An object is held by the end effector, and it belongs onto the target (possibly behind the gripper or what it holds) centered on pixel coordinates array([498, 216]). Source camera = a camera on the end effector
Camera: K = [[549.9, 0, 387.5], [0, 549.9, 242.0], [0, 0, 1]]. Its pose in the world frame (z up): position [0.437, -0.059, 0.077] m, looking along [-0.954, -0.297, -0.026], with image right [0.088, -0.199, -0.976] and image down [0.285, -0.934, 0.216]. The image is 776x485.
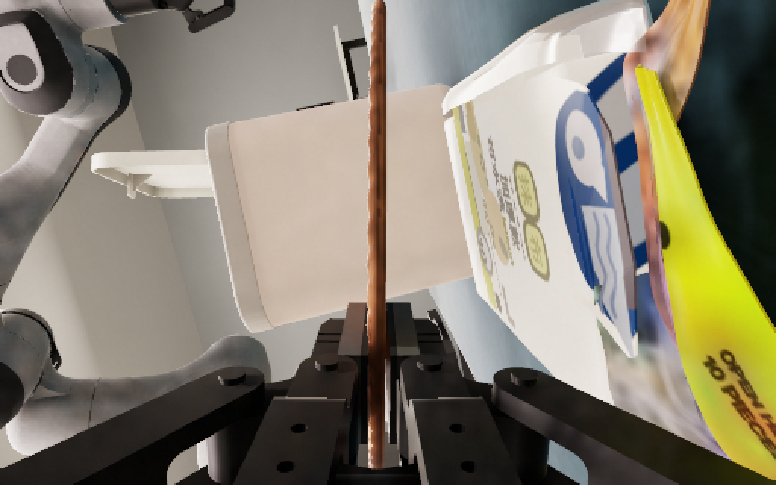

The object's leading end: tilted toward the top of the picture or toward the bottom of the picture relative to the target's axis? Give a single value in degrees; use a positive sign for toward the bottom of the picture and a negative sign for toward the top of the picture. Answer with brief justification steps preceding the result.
Leading end at (384, 240)
10 mm back along its center line: (357, 240)
If it were straight, that would be at (357, 246)
The difference has a component of 6.1 px toward the top of the picture
At about 2.73 px/mm, that's 6.1 / 2.73 = 2.2 mm
Its tail end leans asin(2.2 / 10) = 13° that way, so its leading end points toward the bottom of the picture
Answer: 13
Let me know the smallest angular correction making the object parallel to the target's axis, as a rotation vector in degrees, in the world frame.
[12, 5, 0]
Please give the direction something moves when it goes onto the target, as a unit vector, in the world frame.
[0.00, 0.00, -1.00]
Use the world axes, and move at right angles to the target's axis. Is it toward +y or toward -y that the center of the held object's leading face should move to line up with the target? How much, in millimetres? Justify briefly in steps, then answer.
Move toward the bottom of the picture ≈ 0.5 mm, along [0.29, -0.96, 0.00]
Move away from the viewer ≈ 5.4 mm, along [-0.96, -0.29, 0.00]
y: 0.5 × -0.96 + 5.4 × -0.29 = -2.0 mm
Answer: -y, 2.0 mm
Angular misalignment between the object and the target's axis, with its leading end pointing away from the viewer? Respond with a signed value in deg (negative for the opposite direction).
-1
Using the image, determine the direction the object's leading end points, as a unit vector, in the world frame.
[0.08, -0.21, -0.98]
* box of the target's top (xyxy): [438, 17, 627, 464]
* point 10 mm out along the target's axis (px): (472, 222)
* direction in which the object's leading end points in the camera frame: [1.00, 0.01, 0.01]
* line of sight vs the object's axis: 90 degrees
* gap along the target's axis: 44.2 mm
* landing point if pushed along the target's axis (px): (501, 214)
